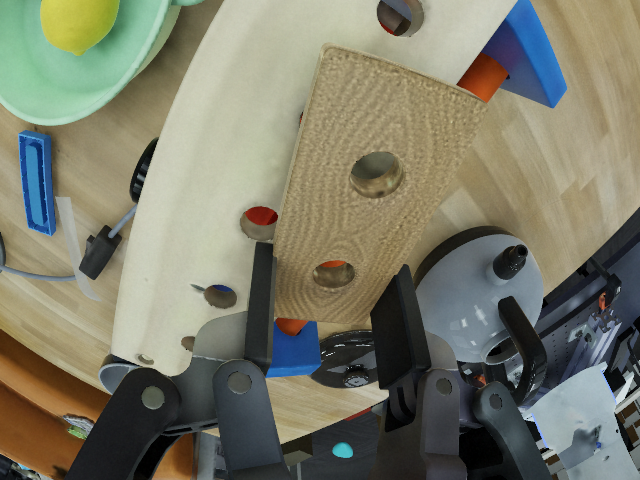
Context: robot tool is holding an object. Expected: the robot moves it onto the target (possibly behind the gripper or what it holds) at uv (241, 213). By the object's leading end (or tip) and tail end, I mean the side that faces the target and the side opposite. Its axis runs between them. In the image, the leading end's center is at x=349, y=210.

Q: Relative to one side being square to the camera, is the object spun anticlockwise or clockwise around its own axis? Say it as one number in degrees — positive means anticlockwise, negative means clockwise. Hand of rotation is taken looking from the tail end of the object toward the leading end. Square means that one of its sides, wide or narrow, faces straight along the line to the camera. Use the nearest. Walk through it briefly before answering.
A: Across its leading end, its midline runs from x=282, y=198 to x=408, y=221
Square to the camera, that would run from x=283, y=224 to x=414, y=196
So it's rolled about 28° clockwise
=> -28

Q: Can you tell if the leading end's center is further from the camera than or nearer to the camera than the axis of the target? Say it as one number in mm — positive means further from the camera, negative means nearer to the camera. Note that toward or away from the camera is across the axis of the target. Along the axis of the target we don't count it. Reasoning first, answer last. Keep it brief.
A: Leading end at x=349, y=210, target at x=241, y=213
Gap along the axis ≈ 11.0 mm
Pushed straight on, it lands at x=343, y=193
Its miss has a component of 18.9 px nearer to the camera
Scale that way ≈ 2.68 px/mm
Offset = 18.9 / 2.68 = 7.1 mm
=> -7.1

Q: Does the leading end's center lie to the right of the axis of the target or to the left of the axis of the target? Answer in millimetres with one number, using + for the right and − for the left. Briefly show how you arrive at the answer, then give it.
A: Leading end at x=349, y=210, target at x=241, y=213
Gap along the axis ≈ 11.0 mm
Pushed straight on, it lands at x=343, y=193
Its miss has a component of 103.6 px to the right
Scale that way ≈ 3.05 px/mm
Offset = 103.6 / 3.05 = 34.0 mm
=> 34.0

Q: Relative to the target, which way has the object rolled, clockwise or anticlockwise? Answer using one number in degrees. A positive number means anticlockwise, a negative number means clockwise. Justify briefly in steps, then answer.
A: Across its leading end, its midline runs from x=282, y=198 to x=408, y=221
Matched to the target, that would run from x=289, y=180 to x=398, y=235
So it's rolled about 18° anticlockwise
=> 18

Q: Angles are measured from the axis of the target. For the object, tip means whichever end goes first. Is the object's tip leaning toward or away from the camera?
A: It's leaning toward the camera.

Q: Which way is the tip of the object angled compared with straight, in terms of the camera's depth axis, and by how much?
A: Toward the camera, 7°
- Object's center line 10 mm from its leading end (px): x=353, y=232
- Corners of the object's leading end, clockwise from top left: x=322, y=39, x=472, y=92, x=360, y=305, x=261, y=293
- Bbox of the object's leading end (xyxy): [261, 39, 472, 305]
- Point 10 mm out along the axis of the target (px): x=237, y=229
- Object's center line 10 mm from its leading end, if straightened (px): x=354, y=228
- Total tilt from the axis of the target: 7°
